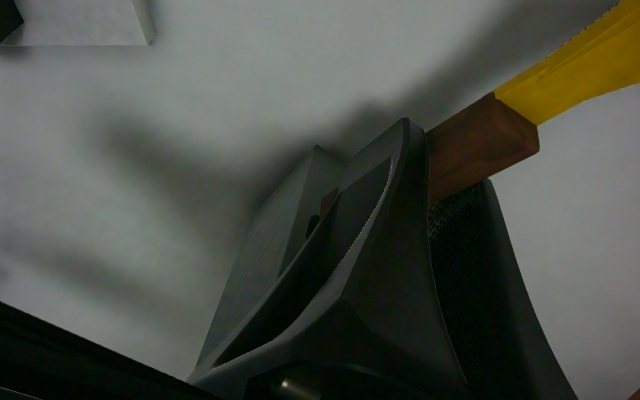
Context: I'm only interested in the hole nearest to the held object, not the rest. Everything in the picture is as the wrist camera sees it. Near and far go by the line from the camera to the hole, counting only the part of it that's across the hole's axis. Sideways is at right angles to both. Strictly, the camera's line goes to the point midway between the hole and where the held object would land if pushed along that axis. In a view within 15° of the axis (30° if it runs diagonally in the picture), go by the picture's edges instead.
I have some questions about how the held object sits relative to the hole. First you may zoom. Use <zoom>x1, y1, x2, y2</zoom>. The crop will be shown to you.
<zoom>270, 60, 510, 300</zoom>
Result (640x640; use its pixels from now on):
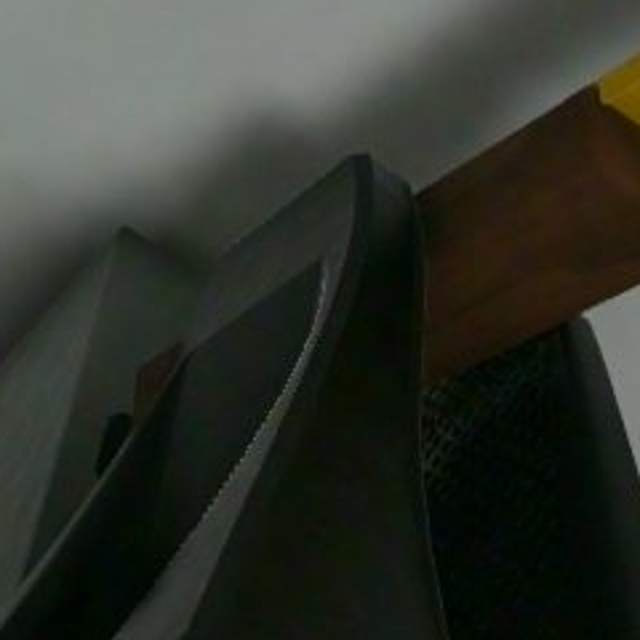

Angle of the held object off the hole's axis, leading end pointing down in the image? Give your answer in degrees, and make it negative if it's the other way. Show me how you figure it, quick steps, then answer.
Leading end at (184, 427)
50 mm back along its center line: (545, 227)
If it were straight, that would be at (499, 143)
The difference has a component of 92.6 px down in the image
At about 11.63 px/mm, that's 92.6 / 11.63 = 8.0 mm
Its tail end leans asin(8.0 / 50) = 9° that way, so its leading end points up in the image
So: -9

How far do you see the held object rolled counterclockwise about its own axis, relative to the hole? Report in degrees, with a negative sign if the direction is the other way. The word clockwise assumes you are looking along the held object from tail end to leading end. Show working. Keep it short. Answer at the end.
Across its leading end, its midline runs from (180, 467) to (187, 388)
Matched to the hole, that would run from (173, 463) to (194, 392)
So it's rolled about 12° counterclockwise
So: 12

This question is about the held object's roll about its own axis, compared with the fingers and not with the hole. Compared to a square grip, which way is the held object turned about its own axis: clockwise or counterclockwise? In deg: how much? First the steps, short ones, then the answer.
Across its leading end, its midline runs from (180, 467) to (187, 388)
Square in the fingers, that would run from (174, 464) to (193, 391)
So it's rolled about 10° counterclockwise
So: 10° counterclockwise

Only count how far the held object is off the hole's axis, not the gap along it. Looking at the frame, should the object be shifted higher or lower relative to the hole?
Lower

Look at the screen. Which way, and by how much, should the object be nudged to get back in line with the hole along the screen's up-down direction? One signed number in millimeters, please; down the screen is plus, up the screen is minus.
+3.1 mm

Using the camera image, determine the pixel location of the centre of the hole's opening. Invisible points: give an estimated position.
(167, 479)

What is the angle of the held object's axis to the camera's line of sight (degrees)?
45

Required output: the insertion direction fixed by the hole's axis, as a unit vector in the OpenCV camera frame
[-0.53, 0.52, 0.67]

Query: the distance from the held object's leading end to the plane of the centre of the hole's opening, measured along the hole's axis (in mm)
6.7

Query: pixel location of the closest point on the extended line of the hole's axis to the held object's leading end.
(200, 451)

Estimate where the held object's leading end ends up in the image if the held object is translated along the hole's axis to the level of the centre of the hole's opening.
(151, 456)
